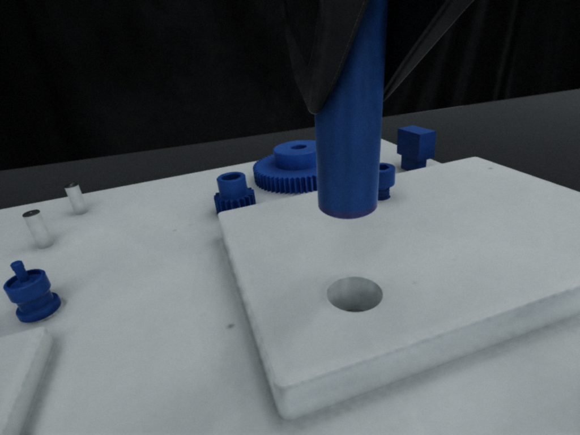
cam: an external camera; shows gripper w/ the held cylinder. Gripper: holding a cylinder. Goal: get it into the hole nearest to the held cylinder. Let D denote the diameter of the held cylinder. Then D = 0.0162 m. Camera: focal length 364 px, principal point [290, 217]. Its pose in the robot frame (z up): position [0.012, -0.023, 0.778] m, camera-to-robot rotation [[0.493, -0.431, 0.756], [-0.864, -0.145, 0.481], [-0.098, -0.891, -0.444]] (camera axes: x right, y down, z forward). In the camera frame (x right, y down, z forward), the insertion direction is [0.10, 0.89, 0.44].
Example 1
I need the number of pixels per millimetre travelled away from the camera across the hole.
2.1
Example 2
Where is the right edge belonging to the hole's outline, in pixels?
[382, 293]
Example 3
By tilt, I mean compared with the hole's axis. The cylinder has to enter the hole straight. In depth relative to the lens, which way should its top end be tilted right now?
Away from the lens
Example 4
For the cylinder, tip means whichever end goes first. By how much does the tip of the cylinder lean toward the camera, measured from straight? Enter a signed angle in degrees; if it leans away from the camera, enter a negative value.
-4°
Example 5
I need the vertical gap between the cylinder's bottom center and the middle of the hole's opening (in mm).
29.0
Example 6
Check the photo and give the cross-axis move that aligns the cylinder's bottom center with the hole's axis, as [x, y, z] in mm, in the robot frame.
[-1.1, -1.8, 0.0]
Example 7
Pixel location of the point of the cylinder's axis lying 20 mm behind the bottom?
[347, 134]
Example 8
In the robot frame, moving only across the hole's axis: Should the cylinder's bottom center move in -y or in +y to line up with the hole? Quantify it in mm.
1.8 mm -y
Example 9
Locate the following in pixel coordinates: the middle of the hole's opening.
[354, 292]
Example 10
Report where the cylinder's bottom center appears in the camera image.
[347, 205]
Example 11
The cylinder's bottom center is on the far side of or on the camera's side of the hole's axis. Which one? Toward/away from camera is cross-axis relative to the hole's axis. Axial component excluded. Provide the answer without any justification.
Far side
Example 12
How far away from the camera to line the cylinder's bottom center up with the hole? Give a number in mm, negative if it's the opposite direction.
-1.7
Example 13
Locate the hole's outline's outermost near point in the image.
[354, 311]
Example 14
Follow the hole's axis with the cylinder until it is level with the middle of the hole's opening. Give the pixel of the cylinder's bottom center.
[350, 289]
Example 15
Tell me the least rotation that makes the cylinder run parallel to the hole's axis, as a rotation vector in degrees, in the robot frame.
[-3, 3, 0]
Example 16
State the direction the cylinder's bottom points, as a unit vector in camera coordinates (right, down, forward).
[0.08, 0.86, 0.51]
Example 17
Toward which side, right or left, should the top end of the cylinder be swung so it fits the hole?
left
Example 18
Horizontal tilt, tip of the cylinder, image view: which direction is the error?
Left
